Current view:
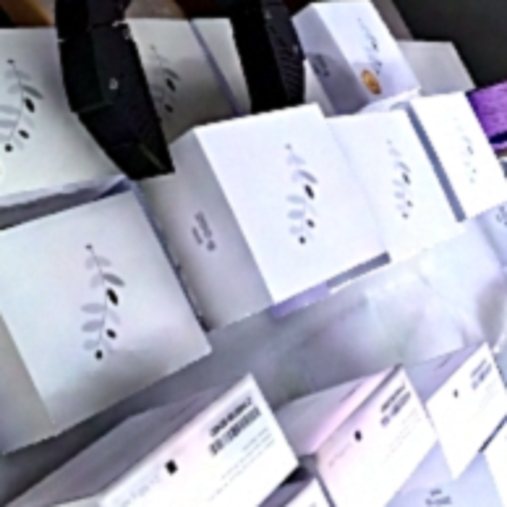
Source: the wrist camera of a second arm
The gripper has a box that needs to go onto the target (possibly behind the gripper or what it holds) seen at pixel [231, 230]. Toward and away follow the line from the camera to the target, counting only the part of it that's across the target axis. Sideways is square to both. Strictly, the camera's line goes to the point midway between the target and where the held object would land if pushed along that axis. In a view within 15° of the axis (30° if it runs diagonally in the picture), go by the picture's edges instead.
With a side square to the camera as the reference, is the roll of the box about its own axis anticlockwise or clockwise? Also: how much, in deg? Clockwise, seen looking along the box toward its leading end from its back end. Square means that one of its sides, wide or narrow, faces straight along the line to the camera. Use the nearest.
clockwise, 6 degrees
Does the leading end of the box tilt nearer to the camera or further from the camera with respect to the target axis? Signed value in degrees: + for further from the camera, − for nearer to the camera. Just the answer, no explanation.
4
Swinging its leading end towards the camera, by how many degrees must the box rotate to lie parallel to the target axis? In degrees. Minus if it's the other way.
4
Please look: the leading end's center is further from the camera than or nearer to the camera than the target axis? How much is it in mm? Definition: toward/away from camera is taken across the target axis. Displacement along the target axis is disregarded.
Unclear from this view: somewhere between 4 mm nearer and 6 mm further. I'd look again from closer, or from another side.
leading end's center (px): [238, 226]
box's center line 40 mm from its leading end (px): [290, 197]
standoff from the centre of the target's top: 5 mm
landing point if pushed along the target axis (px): [232, 230]
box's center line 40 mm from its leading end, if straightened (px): [292, 195]
